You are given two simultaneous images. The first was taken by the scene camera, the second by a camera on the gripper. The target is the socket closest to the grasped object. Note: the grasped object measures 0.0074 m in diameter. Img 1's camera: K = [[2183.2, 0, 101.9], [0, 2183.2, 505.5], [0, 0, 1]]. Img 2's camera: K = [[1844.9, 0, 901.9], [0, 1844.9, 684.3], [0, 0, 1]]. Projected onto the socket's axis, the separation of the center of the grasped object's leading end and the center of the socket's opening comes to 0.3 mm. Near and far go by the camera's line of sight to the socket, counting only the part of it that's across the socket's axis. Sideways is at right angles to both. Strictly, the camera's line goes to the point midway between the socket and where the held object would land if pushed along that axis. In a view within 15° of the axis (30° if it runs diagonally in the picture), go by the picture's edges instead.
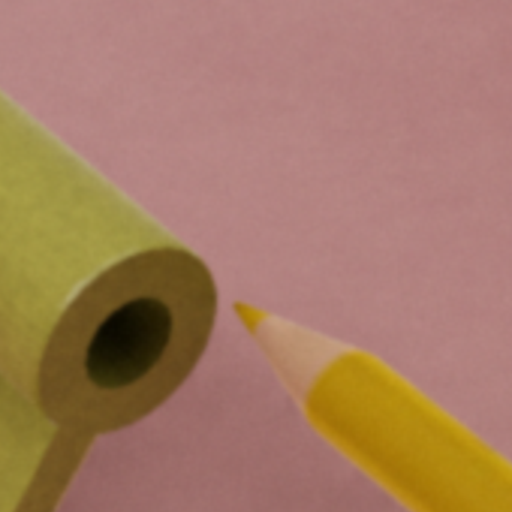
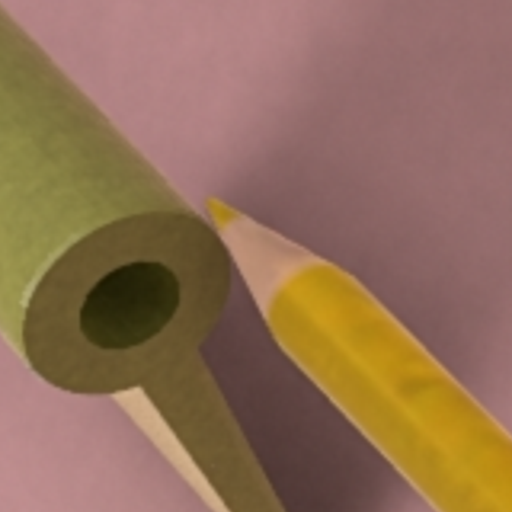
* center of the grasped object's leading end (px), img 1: (236, 305)
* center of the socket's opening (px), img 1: (129, 343)
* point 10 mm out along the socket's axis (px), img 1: (205, 412)
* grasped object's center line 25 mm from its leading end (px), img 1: (443, 474)
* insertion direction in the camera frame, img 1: [-0.57, -0.57, 0.59]
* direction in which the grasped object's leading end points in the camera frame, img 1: [-0.58, -0.56, 0.59]
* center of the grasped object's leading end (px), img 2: (209, 201)
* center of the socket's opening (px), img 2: (131, 305)
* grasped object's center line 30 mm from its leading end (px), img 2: (448, 446)
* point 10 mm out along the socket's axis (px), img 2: (203, 386)
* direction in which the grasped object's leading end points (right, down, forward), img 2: [-0.68, -0.66, 0.31]
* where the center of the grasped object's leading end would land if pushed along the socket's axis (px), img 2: (207, 198)
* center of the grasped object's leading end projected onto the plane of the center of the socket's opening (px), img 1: (234, 303)

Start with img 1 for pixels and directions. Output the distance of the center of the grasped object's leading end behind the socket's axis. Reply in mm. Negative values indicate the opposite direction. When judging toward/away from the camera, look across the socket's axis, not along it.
+6.8

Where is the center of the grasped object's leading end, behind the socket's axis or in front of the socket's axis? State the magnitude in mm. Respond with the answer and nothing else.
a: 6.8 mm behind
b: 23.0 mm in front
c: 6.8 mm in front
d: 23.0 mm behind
a

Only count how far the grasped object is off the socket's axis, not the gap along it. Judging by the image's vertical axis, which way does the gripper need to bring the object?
Down

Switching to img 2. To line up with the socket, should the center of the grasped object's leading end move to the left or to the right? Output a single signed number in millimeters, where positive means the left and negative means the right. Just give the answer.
+9.8

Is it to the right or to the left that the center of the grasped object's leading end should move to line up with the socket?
left
